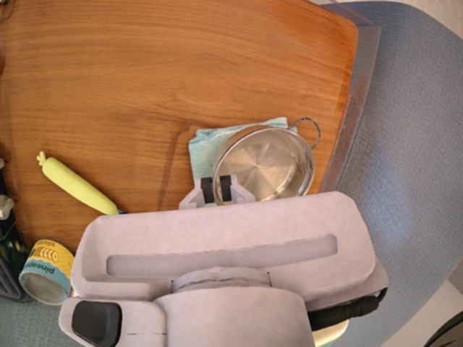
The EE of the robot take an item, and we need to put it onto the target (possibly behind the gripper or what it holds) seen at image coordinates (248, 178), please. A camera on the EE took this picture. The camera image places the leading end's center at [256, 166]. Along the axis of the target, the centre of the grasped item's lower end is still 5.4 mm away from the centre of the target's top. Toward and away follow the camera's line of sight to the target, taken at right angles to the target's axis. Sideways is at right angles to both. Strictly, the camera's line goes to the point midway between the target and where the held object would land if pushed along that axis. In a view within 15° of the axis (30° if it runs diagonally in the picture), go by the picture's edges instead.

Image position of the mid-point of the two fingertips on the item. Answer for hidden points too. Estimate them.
[216, 181]
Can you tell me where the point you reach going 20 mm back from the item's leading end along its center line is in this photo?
[263, 176]
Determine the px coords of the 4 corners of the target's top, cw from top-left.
[189, 135], [298, 123], [290, 209], [201, 227]
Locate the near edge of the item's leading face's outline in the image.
[232, 135]
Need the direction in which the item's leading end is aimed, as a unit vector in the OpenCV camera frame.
[-0.25, -0.46, 0.85]
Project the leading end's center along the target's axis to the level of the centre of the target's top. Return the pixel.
[254, 164]
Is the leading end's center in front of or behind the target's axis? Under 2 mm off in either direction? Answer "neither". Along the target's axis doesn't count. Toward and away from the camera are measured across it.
in front
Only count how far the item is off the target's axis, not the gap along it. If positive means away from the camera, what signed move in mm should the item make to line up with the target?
+9.0 mm
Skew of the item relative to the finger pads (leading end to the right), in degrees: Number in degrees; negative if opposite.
-11
